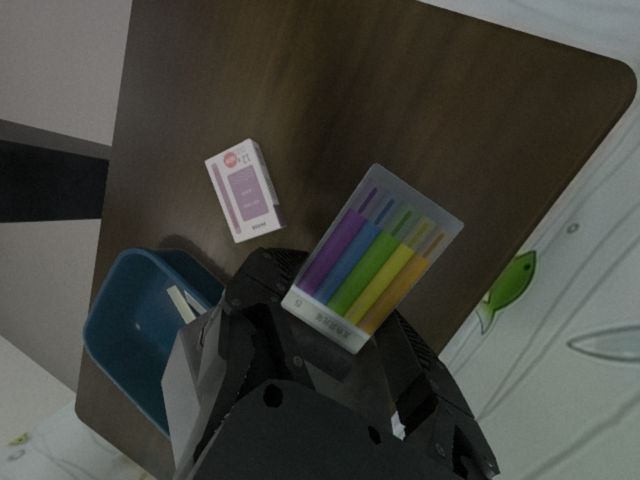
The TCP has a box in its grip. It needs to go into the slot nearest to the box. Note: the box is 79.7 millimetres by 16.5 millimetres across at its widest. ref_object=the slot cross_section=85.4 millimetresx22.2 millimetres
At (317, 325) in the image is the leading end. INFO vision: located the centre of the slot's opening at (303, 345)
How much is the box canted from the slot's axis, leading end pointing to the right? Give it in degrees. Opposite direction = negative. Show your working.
Leading end at (317, 325)
50 mm back along its center line: (350, 281)
If it were straight, that would be at (343, 279)
The difference has a component of 7.2 px to the right
At about 1.24 px/mm, that's 7.2 / 1.24 = 5.8 mm
Its rear end leans asin(5.8 / 50) = 7° that way, so its leading end points to the left
So: -7
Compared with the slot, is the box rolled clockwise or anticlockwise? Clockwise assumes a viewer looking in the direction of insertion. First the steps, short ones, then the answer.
Across its leading end, its midline runs from (280, 300) to (353, 349)
Matched to the slot, that would run from (281, 298) to (354, 353)
So it's rolled about 7° anticlockwise
So: anticlockwise
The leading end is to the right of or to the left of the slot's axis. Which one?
right
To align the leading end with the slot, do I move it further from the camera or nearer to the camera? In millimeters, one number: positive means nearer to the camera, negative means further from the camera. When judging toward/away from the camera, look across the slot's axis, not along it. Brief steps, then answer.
Leading end at (317, 325), slot at (303, 345)
Gap along the axis ≈ 5.5 mm
Pushed straight in, it lands at (314, 330)
Its miss has a component of 18.9 px further from the camera
Scale that way ≈ 0.84 px/mm
Offset = 18.9 / 0.84 = 22.5 mm
So: 22.5
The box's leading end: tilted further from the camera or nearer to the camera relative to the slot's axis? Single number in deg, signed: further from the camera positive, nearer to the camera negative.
-5
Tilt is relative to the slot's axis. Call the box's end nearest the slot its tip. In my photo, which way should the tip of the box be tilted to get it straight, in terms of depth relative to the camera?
Away from the camera
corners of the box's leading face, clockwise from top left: (282, 296), (353, 343), (354, 356), (277, 305)
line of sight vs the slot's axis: 48°
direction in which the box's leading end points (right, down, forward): [-0.55, 0.81, 0.19]
